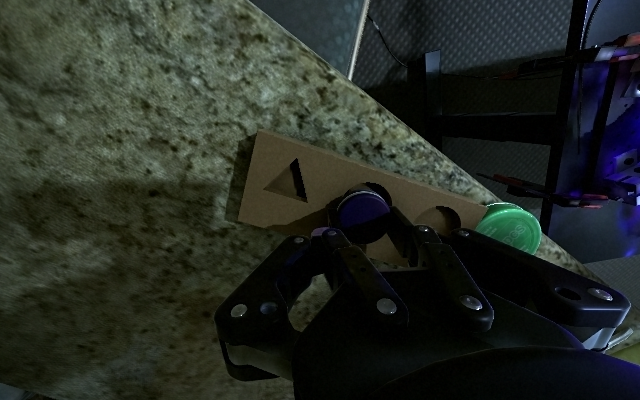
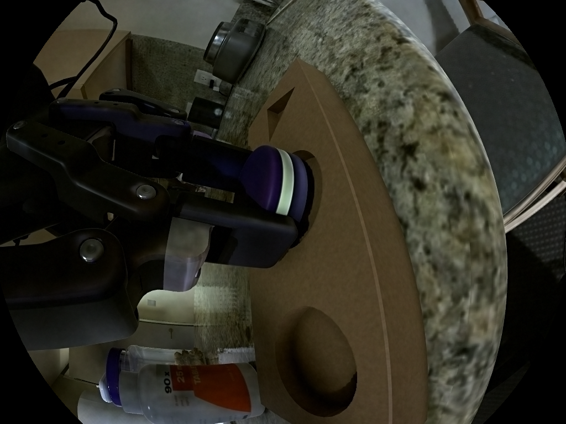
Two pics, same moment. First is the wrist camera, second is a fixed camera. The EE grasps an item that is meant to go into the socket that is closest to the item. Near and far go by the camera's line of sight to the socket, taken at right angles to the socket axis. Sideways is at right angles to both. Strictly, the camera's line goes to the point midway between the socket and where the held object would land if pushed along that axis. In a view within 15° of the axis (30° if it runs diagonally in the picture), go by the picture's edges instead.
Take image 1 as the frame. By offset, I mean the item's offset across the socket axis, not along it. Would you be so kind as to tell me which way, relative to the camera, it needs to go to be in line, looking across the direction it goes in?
Toward the camera
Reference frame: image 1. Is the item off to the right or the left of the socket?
It's off to the left.
